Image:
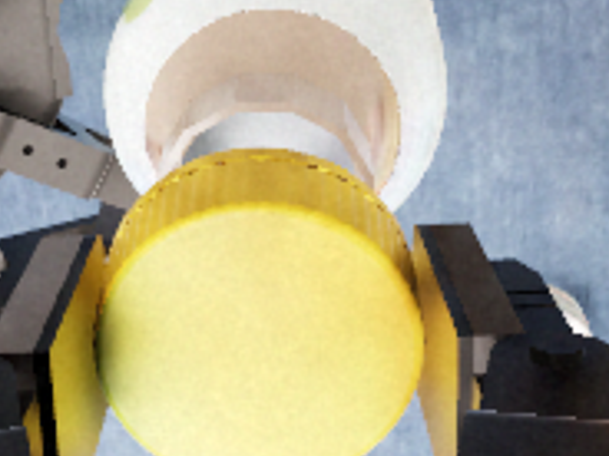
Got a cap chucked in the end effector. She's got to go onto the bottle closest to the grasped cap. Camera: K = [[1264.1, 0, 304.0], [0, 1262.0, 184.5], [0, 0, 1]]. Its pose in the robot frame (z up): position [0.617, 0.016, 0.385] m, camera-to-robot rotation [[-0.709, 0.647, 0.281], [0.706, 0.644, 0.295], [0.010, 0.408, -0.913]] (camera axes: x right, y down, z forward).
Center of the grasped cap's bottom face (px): (260, 287)
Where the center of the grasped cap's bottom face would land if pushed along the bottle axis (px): (265, 186)
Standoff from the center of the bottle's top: 31.7 mm
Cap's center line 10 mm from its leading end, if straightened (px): (258, 327)
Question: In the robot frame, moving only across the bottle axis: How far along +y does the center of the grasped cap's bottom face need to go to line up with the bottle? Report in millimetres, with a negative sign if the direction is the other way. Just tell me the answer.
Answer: 2.2
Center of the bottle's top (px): (266, 204)
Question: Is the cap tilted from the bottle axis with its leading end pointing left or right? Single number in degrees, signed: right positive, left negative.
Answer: -1
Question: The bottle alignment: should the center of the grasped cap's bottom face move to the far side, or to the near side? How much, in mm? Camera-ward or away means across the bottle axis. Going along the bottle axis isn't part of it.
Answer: Far side, 3.1 mm
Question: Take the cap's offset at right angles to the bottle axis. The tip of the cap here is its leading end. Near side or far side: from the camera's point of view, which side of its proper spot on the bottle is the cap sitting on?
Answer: Near side
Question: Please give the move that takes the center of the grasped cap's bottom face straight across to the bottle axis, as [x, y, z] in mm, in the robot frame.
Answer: [2.1, 2.2, 0.0]
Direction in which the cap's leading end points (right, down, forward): [-0.02, -0.40, 0.91]
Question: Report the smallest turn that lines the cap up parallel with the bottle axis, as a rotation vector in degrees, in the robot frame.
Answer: [0, 1, 0]
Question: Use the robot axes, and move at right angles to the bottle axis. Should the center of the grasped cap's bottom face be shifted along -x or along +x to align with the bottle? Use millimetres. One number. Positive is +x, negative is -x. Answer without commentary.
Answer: 2.1
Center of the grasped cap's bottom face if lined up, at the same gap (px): (261, 308)
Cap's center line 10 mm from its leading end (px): (259, 326)
